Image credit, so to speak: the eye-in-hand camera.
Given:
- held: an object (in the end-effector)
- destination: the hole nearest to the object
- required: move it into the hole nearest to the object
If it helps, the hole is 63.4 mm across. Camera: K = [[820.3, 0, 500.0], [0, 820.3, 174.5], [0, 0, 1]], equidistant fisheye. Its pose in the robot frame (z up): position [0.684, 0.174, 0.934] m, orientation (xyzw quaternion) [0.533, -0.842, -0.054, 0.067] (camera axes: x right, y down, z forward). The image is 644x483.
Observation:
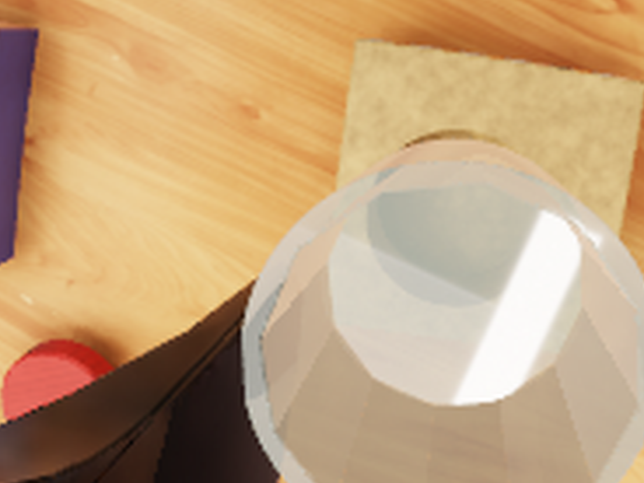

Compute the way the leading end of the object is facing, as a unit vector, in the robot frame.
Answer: [-0.07, 0.02, -1.00]
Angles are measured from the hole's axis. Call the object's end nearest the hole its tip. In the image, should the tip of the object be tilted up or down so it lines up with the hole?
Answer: up
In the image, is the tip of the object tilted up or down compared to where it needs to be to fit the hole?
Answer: down
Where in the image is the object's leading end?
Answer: (455, 276)
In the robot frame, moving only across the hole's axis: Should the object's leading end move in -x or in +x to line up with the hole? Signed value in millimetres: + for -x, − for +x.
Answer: 10.6
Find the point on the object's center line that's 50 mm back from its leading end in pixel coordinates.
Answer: (452, 343)
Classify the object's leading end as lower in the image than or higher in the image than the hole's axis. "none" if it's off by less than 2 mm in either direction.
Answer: Higher
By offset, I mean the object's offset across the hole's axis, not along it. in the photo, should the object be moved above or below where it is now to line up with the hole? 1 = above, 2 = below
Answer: 2
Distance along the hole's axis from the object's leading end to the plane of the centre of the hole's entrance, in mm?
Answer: Hard to tell when looking along the axis: about 83 to 112 mm. A side view would help.
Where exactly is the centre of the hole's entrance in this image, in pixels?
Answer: (456, 220)
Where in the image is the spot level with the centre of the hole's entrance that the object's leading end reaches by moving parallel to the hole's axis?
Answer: (455, 187)
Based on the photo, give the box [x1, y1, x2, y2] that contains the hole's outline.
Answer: [366, 129, 546, 306]
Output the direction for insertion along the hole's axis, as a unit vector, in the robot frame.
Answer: [0.00, 0.00, -1.00]
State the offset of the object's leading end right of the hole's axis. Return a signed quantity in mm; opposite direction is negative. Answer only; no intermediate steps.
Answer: -0.5
